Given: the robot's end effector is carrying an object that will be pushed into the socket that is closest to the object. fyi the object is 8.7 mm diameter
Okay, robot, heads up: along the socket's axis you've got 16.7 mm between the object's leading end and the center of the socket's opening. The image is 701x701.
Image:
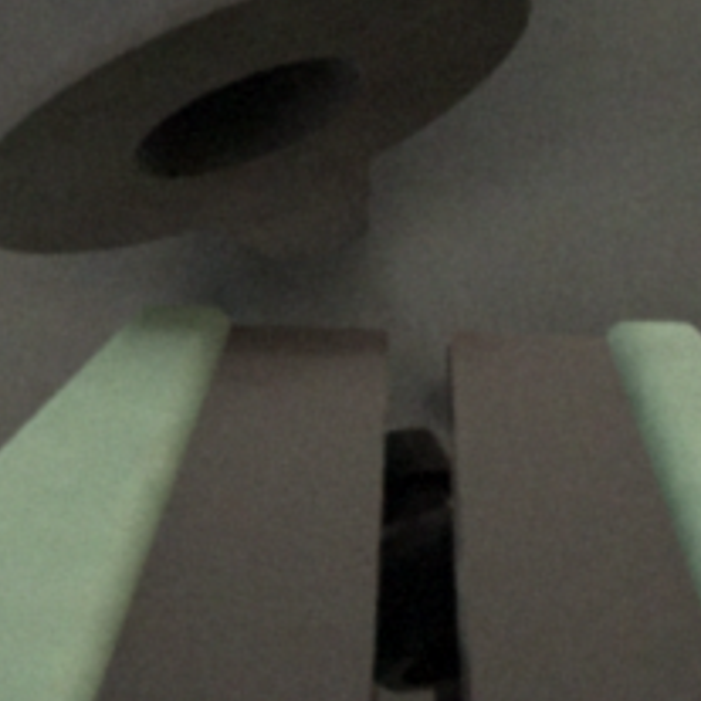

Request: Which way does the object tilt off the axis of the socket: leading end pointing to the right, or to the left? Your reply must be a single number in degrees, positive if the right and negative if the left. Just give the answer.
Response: 3

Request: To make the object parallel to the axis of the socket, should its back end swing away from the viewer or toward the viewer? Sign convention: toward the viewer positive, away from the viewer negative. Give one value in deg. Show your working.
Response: If it were straight, the object would be seen about 81° from end-on
It's seen about 68° from end-on
Its back end leans 81 - 68 = 13° toward the viewer, so its leading end points away from the viewer
=> -13
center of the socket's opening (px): (250, 120)
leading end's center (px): (384, 445)
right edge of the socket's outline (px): (367, 73)
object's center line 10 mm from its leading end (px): (448, 632)
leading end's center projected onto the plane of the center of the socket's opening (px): (257, 129)
